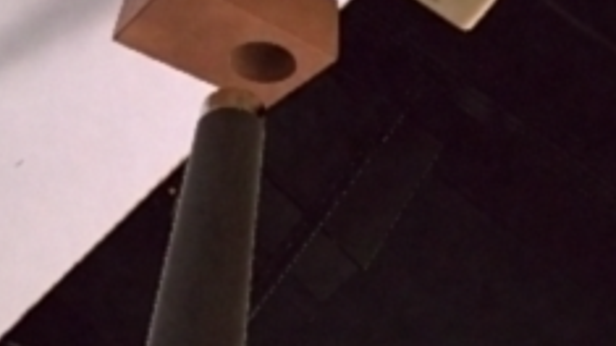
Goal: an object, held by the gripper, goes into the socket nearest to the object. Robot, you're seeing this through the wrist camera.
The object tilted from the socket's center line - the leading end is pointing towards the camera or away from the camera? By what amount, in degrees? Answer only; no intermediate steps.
15° away
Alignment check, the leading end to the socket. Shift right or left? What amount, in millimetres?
6.5 mm right
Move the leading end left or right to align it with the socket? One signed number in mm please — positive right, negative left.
6.5
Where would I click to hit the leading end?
(234, 108)
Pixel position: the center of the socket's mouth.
(262, 63)
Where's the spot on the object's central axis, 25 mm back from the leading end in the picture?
(225, 175)
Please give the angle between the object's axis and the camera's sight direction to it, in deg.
43
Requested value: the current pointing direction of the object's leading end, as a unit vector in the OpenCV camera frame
[-0.06, -0.59, 0.81]
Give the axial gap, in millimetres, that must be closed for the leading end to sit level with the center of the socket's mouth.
16.8 mm
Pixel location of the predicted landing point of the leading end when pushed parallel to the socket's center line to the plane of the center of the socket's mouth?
(240, 61)
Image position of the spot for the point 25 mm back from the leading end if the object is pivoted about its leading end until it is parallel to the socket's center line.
(222, 189)
